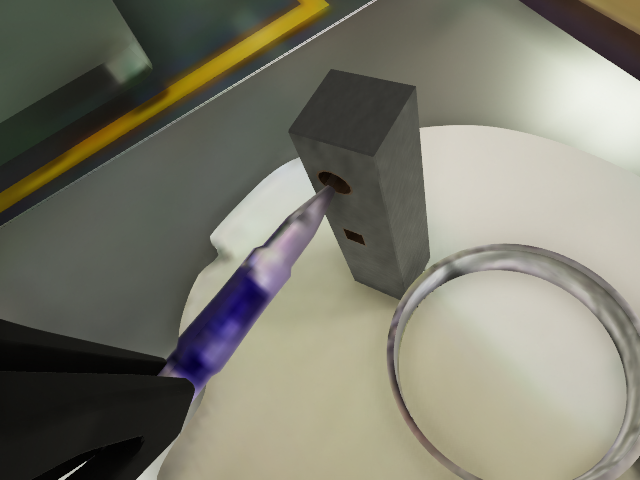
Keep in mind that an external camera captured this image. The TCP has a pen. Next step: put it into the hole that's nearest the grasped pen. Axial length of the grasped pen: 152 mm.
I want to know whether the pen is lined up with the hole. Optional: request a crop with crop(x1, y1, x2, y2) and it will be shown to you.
crop(230, 170, 410, 350)
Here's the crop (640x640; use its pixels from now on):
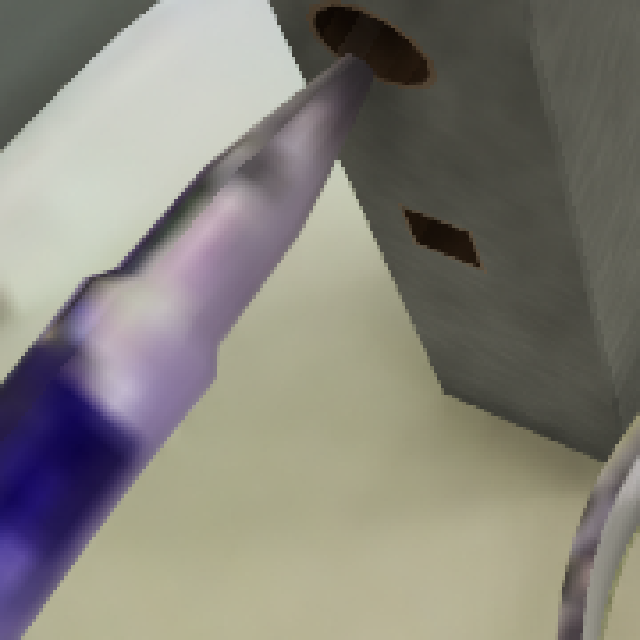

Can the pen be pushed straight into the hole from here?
No. Tilt the pen's back end 5.8 degrees right and 3.4 degrees closer to the camera, pivoting on its leading end. Then slide it straight in.
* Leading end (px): [360, 65]
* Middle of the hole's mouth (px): [371, 47]
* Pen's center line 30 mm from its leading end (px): [120, 373]
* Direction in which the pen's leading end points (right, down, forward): [0.58, -0.77, 0.26]
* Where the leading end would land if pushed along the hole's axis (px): [371, 47]
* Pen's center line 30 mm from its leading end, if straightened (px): [157, 393]
